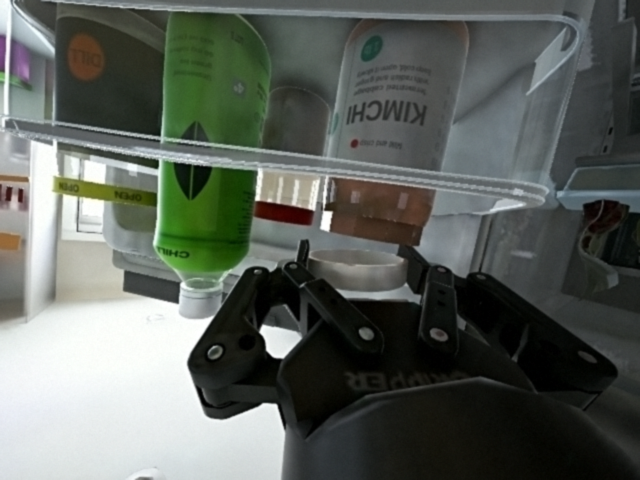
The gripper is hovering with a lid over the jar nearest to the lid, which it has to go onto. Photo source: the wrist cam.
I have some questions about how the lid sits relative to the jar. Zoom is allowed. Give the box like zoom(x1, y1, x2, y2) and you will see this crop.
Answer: zoom(250, 150, 470, 370)
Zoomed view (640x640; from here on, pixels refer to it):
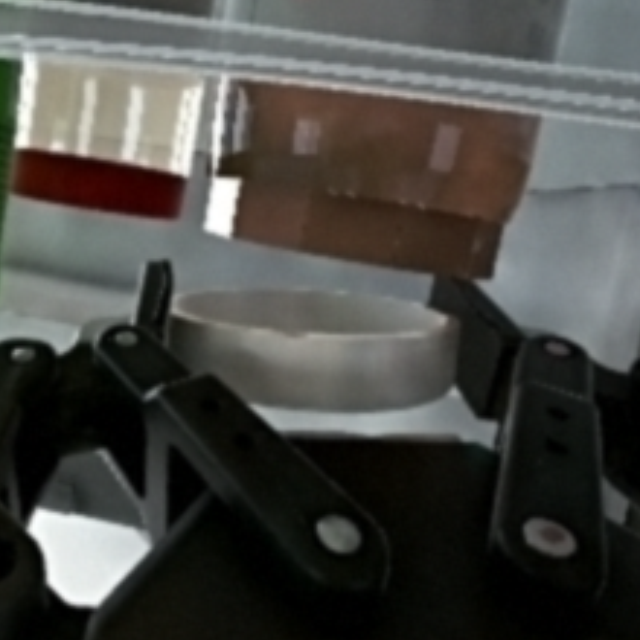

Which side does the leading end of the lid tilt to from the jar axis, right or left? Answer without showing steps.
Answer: left

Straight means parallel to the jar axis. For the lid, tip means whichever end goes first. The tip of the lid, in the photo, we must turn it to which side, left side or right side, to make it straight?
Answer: right

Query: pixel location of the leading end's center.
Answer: x=304, y=306

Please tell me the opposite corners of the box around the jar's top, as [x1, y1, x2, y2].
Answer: [205, 229, 490, 280]

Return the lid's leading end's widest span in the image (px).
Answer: 299 px

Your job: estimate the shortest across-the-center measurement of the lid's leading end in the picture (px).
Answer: 47 px

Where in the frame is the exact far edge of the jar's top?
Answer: x=339, y=246

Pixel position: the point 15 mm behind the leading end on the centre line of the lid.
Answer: x=301, y=363

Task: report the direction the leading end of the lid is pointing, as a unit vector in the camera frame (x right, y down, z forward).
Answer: [0.03, -1.00, -0.09]

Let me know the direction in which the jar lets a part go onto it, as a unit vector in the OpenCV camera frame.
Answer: [0.16, -0.98, -0.10]

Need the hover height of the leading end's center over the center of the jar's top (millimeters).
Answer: 15.8 mm

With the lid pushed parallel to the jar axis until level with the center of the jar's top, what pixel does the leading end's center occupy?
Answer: x=315, y=246

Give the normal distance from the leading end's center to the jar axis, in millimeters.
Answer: 8.9 mm
